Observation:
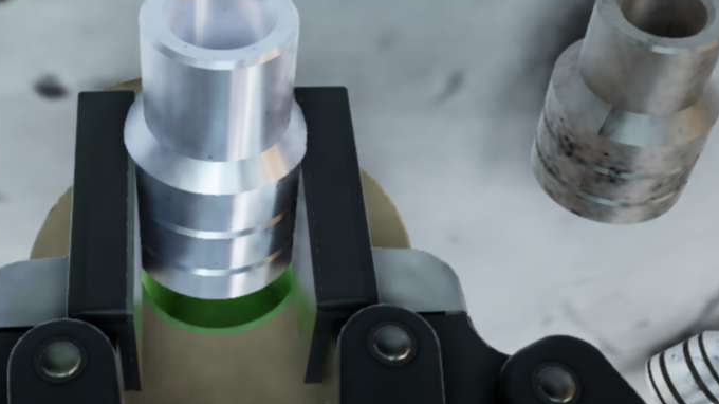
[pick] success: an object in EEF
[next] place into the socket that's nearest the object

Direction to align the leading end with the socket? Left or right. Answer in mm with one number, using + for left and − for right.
0

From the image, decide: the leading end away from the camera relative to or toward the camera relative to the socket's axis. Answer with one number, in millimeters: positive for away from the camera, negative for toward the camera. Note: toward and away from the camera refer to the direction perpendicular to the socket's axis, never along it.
-4

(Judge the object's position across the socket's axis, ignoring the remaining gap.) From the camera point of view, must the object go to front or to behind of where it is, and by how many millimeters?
To behind, 4 mm

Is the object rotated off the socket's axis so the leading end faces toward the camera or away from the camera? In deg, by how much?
3° toward

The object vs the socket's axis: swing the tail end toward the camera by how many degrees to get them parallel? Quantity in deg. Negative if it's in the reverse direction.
3

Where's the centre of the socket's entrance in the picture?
(219, 260)

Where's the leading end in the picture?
(214, 235)

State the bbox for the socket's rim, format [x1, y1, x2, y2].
[140, 199, 299, 328]

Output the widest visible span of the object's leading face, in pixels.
167

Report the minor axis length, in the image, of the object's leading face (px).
126

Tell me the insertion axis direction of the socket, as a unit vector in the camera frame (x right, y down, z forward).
[0.02, 0.61, 0.79]

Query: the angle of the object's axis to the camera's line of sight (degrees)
41

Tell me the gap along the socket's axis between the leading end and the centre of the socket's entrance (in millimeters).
13

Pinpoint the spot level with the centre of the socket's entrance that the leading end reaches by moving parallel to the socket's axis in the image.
(219, 281)

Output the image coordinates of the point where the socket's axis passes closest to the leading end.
(214, 214)
